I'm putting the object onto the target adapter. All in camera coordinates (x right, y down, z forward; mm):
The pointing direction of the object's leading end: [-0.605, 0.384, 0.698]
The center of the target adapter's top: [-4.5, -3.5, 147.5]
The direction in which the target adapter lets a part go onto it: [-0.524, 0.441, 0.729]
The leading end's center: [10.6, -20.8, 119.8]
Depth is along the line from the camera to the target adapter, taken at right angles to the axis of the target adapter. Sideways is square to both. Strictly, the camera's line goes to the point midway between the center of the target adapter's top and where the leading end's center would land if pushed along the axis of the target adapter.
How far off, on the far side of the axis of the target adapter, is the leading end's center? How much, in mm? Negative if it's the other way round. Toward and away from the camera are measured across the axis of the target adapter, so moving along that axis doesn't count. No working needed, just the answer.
-2.2
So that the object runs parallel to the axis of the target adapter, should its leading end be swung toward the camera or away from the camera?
Away
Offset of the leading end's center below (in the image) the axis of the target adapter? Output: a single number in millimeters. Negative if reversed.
-3.8
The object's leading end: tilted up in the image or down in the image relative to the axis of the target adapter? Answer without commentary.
Up
